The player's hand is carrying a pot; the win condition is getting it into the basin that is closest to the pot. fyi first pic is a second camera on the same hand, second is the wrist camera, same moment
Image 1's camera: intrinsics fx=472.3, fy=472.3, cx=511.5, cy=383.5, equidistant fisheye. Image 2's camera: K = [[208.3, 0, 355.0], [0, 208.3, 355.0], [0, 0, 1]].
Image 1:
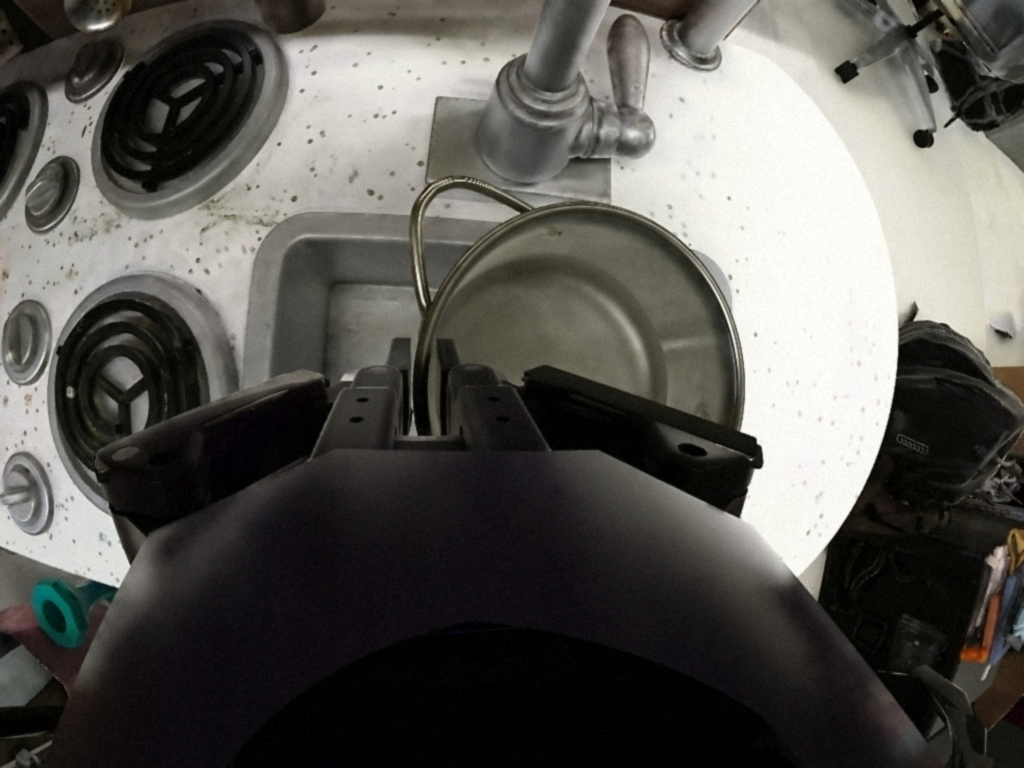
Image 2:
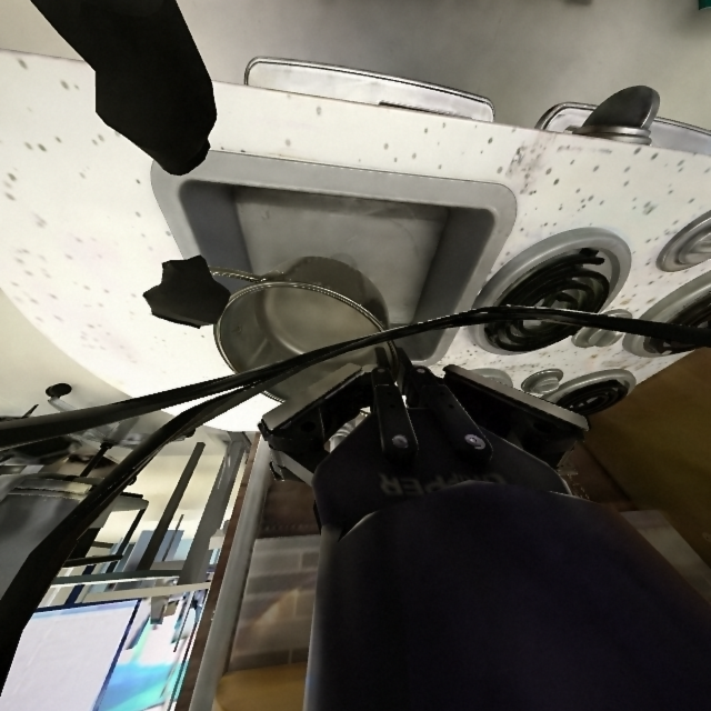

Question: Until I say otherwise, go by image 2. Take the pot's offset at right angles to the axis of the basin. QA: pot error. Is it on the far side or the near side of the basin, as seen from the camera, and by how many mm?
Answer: Far side, 12.6 mm
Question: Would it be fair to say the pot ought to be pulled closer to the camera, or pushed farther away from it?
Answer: pulled
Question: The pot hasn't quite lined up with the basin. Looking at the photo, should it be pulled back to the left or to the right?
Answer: It should be pulled back to the right.
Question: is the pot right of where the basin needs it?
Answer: no
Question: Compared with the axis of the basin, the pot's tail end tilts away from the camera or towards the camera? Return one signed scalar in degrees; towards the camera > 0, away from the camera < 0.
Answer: -1.3
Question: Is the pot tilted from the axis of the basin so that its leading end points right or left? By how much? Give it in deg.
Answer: 10.1 degrees right
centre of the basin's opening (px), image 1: [500, 412]
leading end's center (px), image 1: [542, 388]
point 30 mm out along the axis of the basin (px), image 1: [509, 417]
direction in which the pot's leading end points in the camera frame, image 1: [-0.32, 0.01, 0.95]
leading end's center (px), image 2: [325, 318]
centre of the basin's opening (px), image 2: [344, 300]
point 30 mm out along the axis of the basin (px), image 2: [345, 319]
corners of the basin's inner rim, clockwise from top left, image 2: [167, 175], [504, 209], [430, 361], [242, 358]
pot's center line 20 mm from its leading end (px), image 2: [320, 331]
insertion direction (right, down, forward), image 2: [-0.06, -0.70, 0.71]
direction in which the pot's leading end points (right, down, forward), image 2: [0.12, -0.70, 0.70]
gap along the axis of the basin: 10.8 mm
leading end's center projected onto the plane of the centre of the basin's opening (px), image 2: [325, 311]
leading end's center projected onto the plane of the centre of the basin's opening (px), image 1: [537, 388]
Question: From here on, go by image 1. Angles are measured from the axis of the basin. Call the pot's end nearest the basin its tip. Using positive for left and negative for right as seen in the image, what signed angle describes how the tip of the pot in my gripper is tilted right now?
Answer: 10.2°
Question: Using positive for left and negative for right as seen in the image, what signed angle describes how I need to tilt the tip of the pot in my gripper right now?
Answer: -10.2°
